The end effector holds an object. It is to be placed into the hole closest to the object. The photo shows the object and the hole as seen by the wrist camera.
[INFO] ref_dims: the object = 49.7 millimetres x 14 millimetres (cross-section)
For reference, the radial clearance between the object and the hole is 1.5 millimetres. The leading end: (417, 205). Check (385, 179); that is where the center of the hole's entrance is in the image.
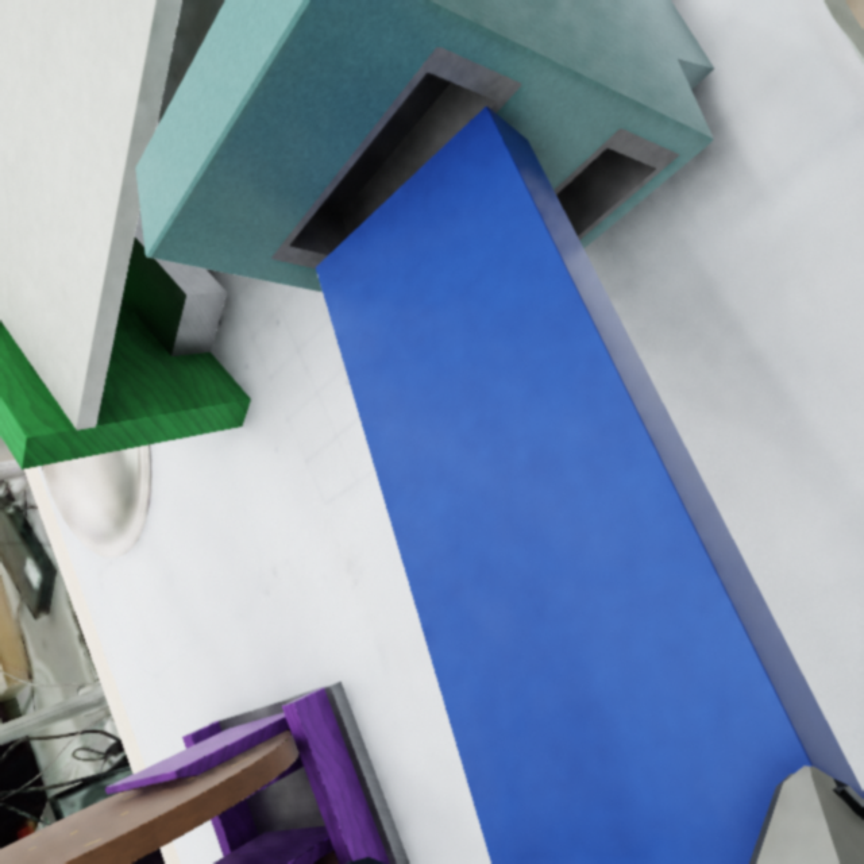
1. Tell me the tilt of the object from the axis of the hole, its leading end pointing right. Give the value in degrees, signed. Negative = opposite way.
-4.6

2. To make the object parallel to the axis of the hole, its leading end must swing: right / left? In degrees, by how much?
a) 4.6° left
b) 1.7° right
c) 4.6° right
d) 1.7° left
c

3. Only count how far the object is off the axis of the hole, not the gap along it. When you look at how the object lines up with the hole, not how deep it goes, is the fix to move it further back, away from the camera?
No

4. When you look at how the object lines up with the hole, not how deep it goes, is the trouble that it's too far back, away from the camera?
Yes

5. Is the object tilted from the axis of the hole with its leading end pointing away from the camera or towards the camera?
away

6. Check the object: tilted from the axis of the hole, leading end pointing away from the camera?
yes

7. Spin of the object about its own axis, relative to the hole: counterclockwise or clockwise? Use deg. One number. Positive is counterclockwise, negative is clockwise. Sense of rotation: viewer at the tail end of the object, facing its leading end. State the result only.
-13.2
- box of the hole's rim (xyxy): [288, 71, 497, 261]
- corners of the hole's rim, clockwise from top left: (427, 71), (497, 101), (353, 261), (288, 246)
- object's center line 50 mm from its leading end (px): (493, 399)
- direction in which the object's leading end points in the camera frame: [-0.28, -0.82, 0.50]
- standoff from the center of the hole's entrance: 5.3 mm
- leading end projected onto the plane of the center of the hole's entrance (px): (411, 185)
